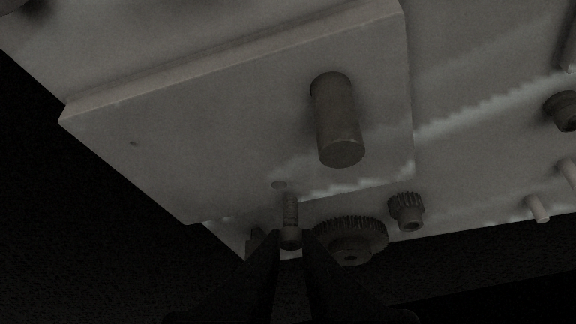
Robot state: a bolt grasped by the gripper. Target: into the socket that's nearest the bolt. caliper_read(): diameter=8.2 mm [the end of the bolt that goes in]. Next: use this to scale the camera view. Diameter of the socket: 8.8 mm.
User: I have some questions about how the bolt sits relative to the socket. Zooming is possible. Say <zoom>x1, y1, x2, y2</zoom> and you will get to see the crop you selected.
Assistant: <zoom>250, 150, 350, 250</zoom>
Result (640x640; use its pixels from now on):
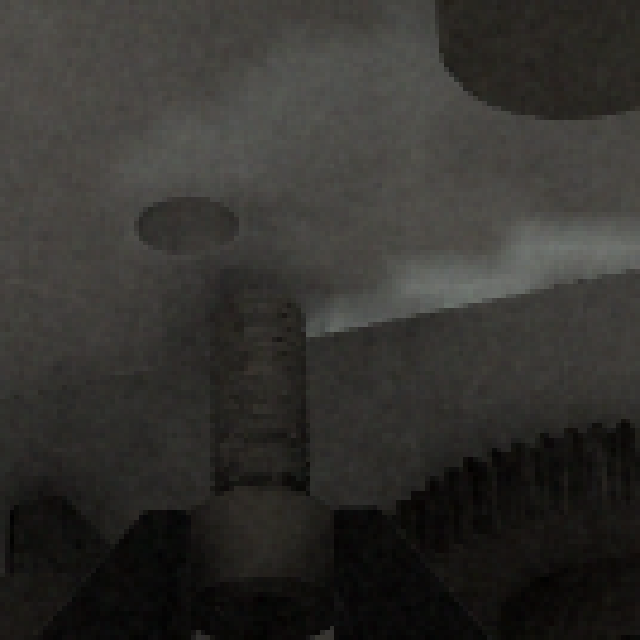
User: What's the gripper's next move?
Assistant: Shift the bolt 6.1 mm to the left and 3.4 mm toward the viewer. Then slide it straight in.
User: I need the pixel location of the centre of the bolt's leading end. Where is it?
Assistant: (258, 315)
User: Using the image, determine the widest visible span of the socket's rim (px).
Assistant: 101 px
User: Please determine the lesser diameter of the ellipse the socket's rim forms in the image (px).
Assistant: 57 px
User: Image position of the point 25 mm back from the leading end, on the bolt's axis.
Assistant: (262, 576)
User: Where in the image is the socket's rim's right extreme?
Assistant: (237, 226)
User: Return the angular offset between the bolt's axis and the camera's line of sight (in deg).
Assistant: 57°
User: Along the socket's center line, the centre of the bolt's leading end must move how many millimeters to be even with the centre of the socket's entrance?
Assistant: 7.1 mm
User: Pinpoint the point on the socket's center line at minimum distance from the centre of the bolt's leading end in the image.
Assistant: (188, 296)
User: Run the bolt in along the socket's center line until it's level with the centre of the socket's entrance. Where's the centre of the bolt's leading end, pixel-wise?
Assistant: (255, 247)
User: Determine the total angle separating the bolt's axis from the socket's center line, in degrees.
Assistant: 2°
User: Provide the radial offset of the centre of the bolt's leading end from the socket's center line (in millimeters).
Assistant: 7.0 mm
